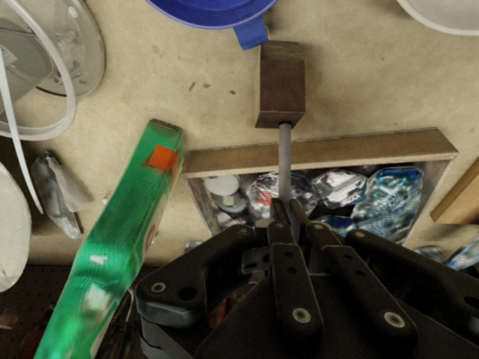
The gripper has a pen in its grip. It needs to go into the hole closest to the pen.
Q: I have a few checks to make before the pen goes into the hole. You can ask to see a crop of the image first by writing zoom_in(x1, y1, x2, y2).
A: zoom_in(230, 90, 330, 190)
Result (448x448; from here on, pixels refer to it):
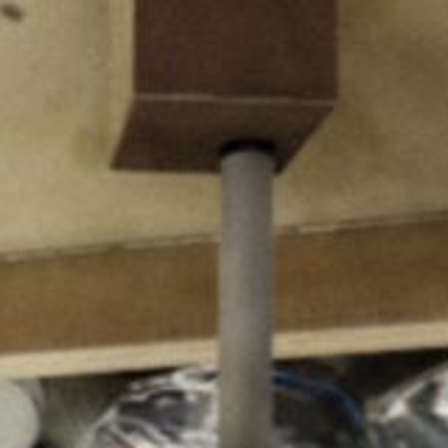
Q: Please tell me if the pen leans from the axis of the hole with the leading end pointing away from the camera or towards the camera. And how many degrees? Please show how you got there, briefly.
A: If it were straight, the pen would be seen about 71° from end-on
It's seen about 66° from end-on
Its back end leans 71 - 66 = 5° towards the camera, so its leading end points away from the camera
Answer: 5° away
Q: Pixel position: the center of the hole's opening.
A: [247, 148]
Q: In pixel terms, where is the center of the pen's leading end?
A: [247, 154]
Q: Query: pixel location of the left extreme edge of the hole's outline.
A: [218, 150]
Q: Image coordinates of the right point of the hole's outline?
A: [276, 147]
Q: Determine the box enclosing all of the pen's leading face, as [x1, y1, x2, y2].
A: [220, 143, 273, 165]
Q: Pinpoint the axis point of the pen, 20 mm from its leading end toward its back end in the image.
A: [246, 276]
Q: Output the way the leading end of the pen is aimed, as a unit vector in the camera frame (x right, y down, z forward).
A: [0.04, -0.98, 0.19]
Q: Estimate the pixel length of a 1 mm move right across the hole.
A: 6.5
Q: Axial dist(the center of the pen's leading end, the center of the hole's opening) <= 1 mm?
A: Yes
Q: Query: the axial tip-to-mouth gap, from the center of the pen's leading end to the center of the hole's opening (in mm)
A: 0.8
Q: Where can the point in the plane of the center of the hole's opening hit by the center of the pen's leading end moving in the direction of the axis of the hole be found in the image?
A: [247, 149]
